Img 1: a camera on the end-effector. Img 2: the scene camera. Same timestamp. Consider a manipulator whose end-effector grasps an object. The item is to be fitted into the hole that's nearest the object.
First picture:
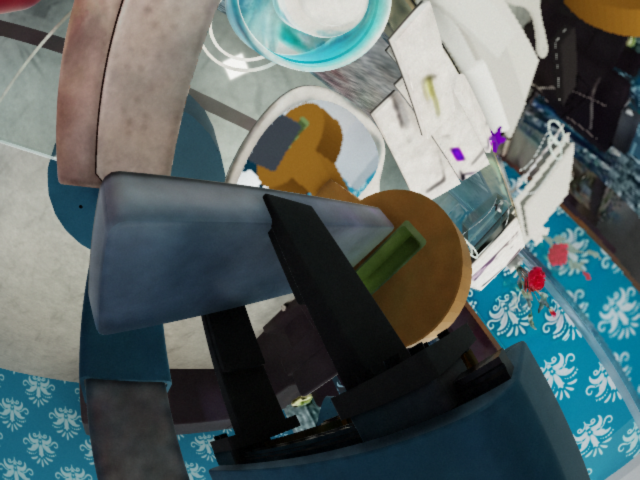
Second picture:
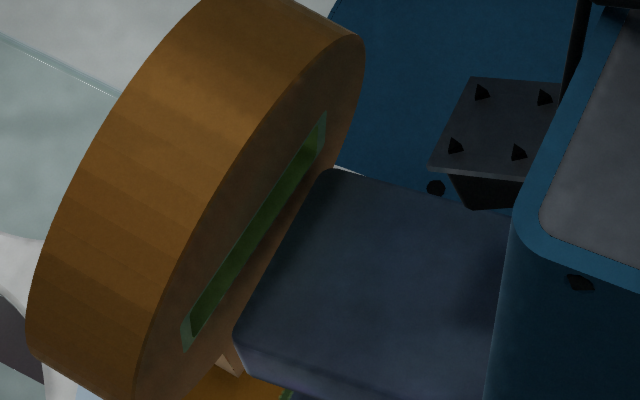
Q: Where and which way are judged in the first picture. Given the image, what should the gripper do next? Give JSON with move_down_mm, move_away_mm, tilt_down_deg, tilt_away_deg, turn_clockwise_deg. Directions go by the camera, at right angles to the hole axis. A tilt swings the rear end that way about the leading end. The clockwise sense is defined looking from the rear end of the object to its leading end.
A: {"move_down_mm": 8.2, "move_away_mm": -19.7, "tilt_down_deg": -14, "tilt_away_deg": 12, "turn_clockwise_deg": -5}
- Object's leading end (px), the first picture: [358, 245]
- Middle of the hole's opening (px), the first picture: [380, 266]
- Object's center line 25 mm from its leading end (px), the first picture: [341, 247]
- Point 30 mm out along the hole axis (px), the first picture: [357, 257]
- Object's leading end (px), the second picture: [281, 267]
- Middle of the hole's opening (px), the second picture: [255, 230]
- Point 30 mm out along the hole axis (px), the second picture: [348, 284]
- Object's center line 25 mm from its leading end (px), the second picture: [359, 290]
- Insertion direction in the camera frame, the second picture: [-0.86, -0.48, 0.19]
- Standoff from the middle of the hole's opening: 8 mm
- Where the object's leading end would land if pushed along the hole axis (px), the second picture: [259, 254]
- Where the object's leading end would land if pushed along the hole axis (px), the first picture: [364, 248]

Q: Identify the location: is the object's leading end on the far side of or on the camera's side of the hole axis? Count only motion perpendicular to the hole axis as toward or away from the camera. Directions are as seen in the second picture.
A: Far side

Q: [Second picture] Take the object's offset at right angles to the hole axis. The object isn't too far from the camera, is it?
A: Yes, it is.
